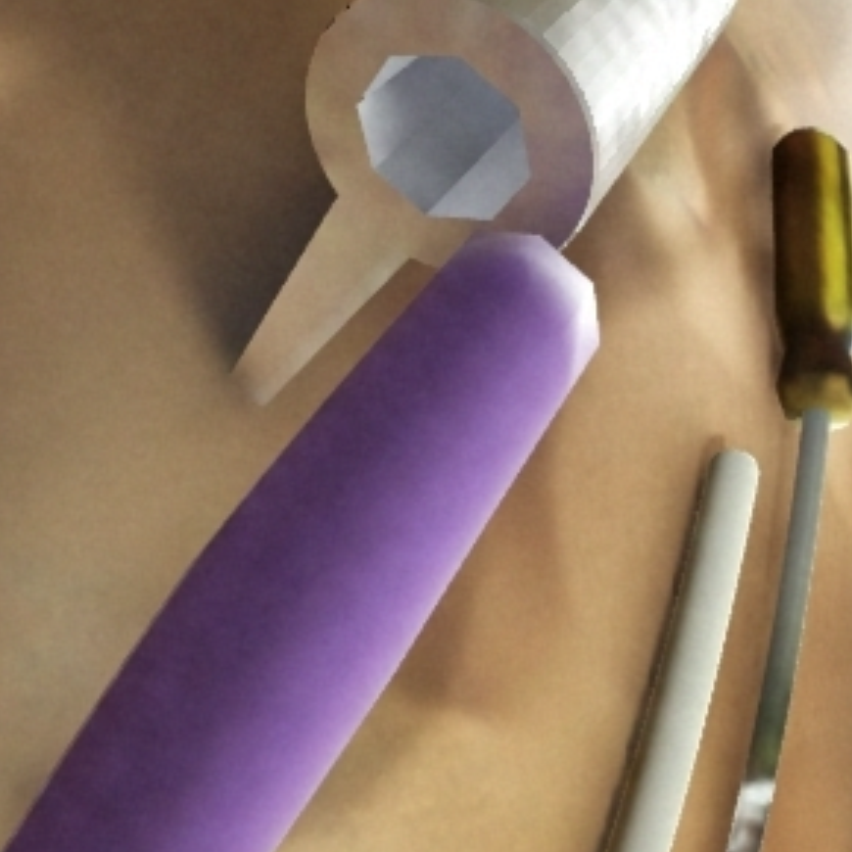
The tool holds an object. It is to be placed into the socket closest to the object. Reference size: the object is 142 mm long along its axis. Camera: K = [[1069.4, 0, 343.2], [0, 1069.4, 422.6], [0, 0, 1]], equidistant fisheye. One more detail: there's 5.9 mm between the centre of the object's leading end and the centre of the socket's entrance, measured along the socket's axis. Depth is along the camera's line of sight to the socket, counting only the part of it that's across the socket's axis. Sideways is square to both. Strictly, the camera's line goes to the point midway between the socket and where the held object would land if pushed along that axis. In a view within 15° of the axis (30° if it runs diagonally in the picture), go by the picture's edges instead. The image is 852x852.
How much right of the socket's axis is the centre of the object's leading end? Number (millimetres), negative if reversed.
12

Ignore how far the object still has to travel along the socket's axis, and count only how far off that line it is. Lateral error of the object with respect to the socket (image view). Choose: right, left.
Right

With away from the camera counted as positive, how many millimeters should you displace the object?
-2 mm

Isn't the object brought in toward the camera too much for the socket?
No

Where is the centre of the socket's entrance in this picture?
(441, 139)

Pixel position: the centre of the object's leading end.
(519, 303)

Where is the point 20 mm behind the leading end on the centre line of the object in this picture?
(389, 482)

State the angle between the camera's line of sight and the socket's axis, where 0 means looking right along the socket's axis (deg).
38.0

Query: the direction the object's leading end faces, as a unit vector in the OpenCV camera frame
[0.50, -0.61, 0.61]

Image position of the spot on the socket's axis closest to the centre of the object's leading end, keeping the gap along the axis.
(405, 174)

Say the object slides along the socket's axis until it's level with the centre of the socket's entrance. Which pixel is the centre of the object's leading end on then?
(549, 263)

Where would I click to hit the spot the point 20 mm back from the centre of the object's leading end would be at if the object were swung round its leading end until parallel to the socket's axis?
(386, 482)
